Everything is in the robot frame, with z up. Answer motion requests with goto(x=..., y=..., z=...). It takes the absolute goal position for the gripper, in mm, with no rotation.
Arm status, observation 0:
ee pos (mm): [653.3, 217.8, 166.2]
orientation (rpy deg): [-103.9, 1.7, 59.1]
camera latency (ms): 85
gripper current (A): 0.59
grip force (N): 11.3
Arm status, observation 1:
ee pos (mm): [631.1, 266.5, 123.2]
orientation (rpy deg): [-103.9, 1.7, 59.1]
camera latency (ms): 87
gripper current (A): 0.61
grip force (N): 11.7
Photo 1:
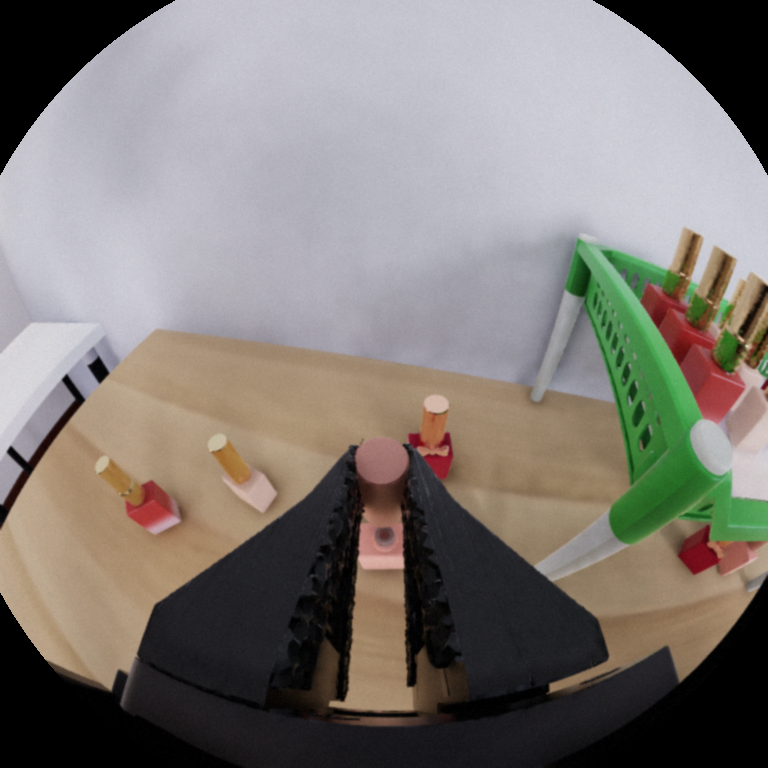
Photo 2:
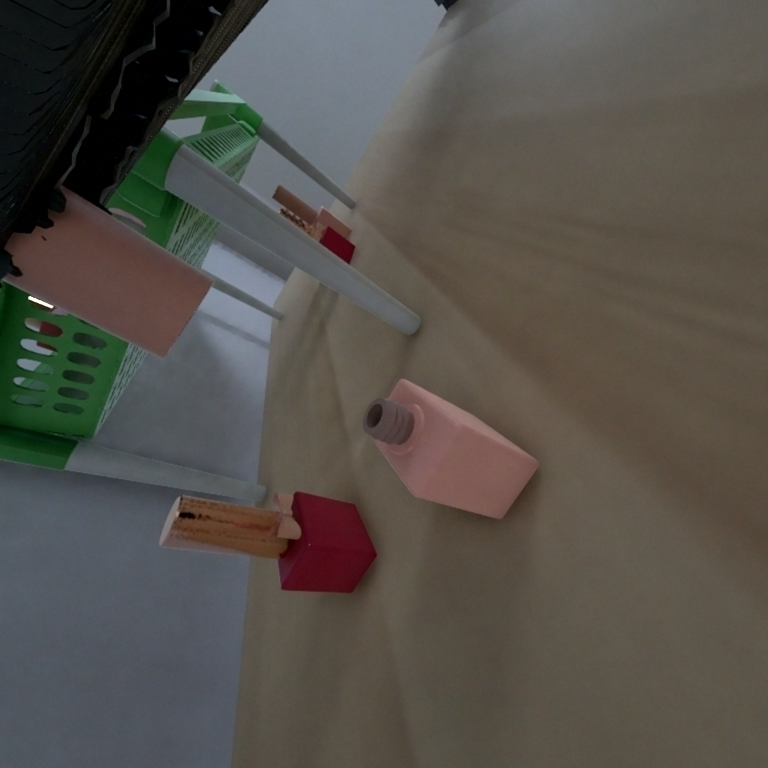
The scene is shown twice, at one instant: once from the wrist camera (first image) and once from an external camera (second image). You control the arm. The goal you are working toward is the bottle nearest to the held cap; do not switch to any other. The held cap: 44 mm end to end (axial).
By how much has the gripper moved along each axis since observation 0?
[-22.2, 48.7, -43.0]
